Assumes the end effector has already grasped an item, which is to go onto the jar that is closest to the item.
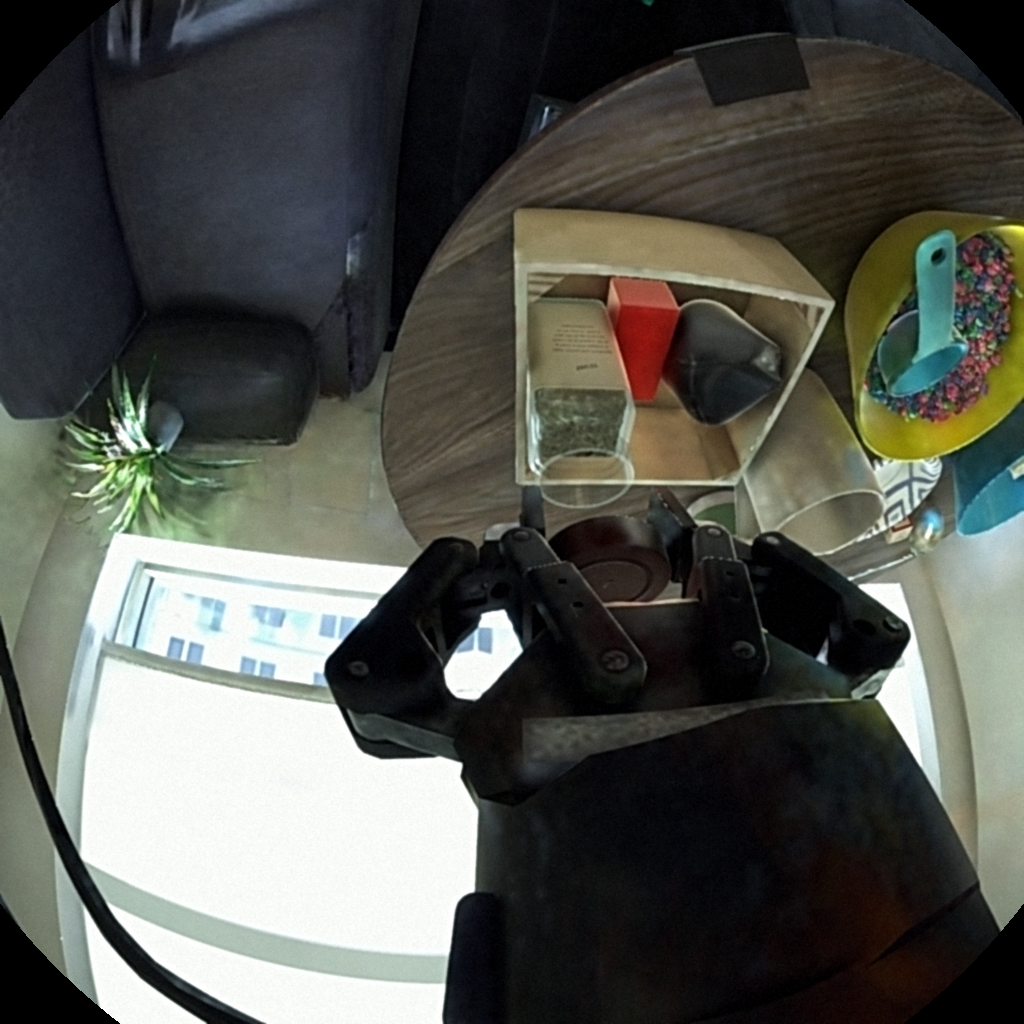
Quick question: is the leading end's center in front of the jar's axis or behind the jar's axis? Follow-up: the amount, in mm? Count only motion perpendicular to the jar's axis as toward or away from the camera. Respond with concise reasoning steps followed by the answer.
Leading end at (603, 556), jar at (584, 480)
Gap along the axis ≈ 30.8 mm
Pushed straight on, it lands at (594, 486)
Its miss has a component of 6.7 px away from the viewer
Scale that way ≈ 1.51 px/mm
Offset = 6.7 / 1.51 = 4.4 mm
=> Behind, 4.4 mm
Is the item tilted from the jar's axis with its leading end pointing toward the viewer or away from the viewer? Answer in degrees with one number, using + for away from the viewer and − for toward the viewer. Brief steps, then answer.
If it were straight, the item would be seen about 64° from end-on
It's seen about 54° from end-on
Its rear end leans 64 - 54 = 10° toward the viewer, so its leading end points away from the viewer
=> +10
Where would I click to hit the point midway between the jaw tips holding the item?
(593, 504)
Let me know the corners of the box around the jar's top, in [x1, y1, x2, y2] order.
[535, 447, 634, 508]
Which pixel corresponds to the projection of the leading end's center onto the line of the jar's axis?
(592, 552)
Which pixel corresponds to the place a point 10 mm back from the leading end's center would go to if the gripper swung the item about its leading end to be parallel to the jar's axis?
(606, 582)
